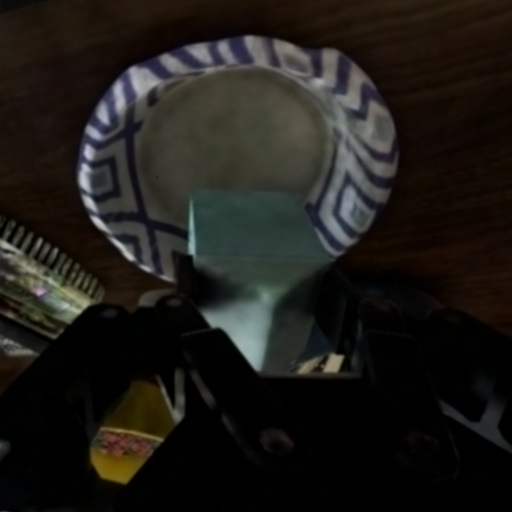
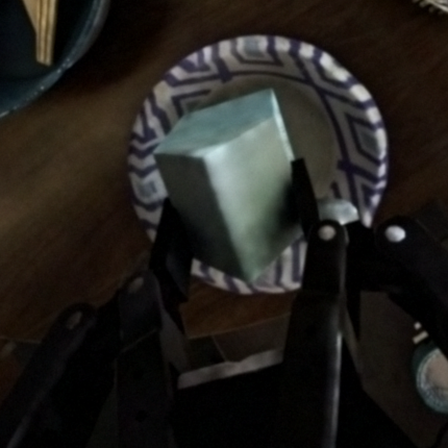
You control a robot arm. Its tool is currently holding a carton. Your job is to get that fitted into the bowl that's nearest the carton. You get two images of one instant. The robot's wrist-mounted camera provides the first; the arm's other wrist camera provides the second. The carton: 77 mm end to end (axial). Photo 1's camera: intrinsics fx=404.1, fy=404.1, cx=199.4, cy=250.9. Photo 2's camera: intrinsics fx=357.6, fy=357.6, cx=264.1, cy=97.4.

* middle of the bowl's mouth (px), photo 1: (232, 198)
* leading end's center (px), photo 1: (238, 234)
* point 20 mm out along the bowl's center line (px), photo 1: (232, 225)
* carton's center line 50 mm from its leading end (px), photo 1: (252, 302)
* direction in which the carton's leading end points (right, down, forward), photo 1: [-0.04, -0.59, 0.80]
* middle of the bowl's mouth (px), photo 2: (259, 169)
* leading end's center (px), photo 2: (242, 144)
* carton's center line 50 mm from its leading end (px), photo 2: (234, 187)
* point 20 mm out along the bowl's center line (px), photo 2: (260, 179)
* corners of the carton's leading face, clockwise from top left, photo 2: (183, 114), (272, 87), (298, 172), (214, 196)
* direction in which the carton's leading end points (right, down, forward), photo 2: [0.00, -0.23, 0.97]
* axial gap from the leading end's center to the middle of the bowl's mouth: 6 mm
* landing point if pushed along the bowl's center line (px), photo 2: (242, 142)
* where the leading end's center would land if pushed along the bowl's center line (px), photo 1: (238, 226)
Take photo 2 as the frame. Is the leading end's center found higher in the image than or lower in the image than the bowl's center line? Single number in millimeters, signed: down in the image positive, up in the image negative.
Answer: -16
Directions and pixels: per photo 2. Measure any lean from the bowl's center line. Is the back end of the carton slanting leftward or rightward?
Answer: It slants leftward.
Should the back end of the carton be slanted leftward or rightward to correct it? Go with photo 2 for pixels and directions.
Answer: It should be slanted rightward.
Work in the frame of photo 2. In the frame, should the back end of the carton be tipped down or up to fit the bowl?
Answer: up
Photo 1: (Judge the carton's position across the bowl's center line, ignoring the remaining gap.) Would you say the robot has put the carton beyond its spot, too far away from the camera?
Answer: Yes
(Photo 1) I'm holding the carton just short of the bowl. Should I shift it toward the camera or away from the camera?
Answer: I should shift it toward the camera.
